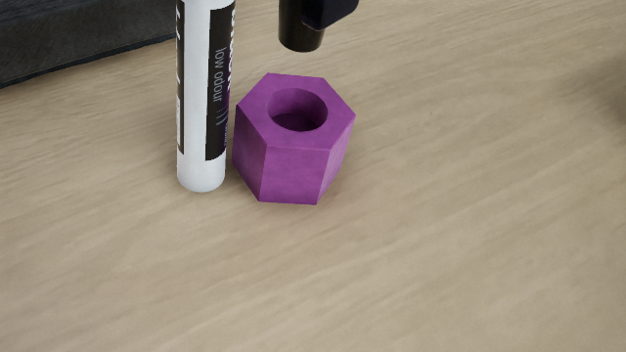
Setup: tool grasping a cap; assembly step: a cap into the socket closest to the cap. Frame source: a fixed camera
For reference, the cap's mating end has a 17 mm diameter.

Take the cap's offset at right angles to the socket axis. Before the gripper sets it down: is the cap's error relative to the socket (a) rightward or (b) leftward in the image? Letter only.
b
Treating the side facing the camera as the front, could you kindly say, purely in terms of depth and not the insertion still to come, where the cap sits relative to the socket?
Behind it
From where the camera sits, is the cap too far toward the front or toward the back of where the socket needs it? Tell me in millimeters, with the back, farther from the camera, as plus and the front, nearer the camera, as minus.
+7 mm
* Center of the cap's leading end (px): (299, 38)
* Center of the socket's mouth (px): (297, 109)
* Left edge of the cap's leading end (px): (277, 34)
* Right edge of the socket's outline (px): (328, 114)
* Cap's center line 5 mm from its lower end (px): (301, 26)
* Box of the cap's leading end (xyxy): [277, 25, 321, 53]
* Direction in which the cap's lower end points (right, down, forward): [-0.15, 0.64, 0.76]
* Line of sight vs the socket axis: 47.2 degrees
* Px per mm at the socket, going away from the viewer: 1.9
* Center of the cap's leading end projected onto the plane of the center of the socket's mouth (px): (290, 94)
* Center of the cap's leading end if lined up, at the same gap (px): (307, 53)
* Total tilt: 0.7 degrees
